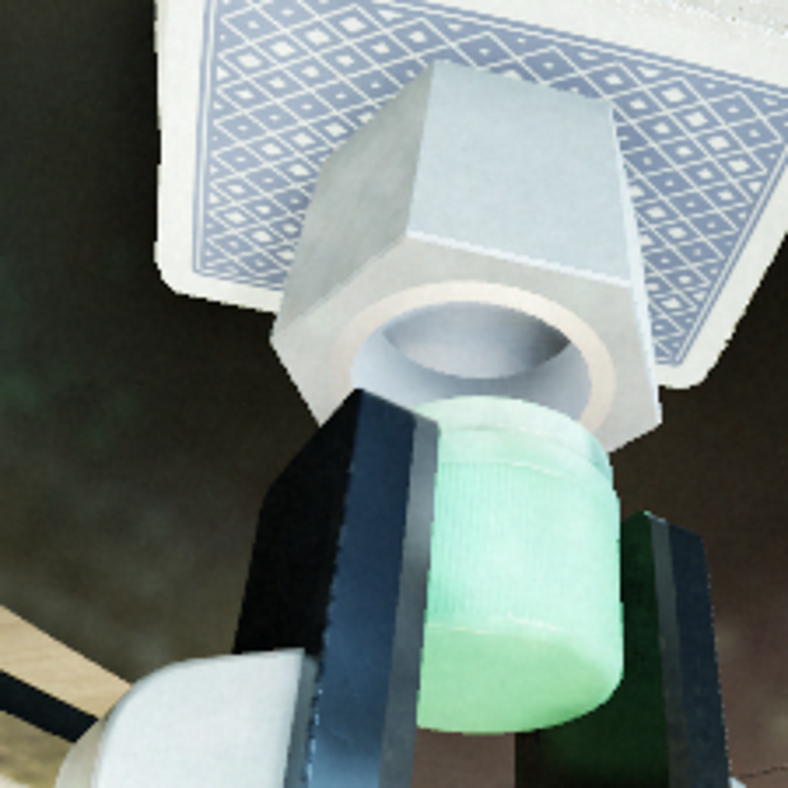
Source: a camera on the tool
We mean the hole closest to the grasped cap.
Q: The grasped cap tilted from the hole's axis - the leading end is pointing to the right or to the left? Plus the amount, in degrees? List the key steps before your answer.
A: Leading end at [483, 477]
20 mm back along its center line: [474, 662]
If it were straight, that would be at [472, 661]
The difference has a component of 2.6 px to the right
At about 11.69 px/mm, that's 2.6 / 11.69 = 0.2 mm
Its back end leans asin(0.2 / 20) = 1° that way, so its leading end points to the left
Answer: left, 1°

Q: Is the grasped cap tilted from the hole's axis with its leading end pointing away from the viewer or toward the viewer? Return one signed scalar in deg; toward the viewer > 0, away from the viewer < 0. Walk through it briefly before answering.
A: If it were straight, the grasped cap would be seen about 54° from end-on
It's seen about 54° from end-on
Its back end leans 54 - 54 = 0°
Answer: 0

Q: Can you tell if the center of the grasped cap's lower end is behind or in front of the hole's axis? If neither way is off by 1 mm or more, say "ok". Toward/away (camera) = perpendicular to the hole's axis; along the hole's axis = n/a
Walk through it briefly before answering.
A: Leading end at [483, 477], hole at [470, 388]
Gap along the axis ≈ 14.3 mm
Pushed straight in, it lands at [489, 370]
Its miss has a component of 19.3 px toward the viewer
Scale that way ≈ 6.08 px/mm
Offset = 19.3 / 6.08 = 3.2 mm
Answer: in front

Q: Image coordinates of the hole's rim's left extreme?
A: [351, 380]

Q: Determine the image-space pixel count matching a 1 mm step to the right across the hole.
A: 9.0

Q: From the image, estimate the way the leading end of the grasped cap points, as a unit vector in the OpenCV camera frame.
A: [0.06, -0.65, 0.76]
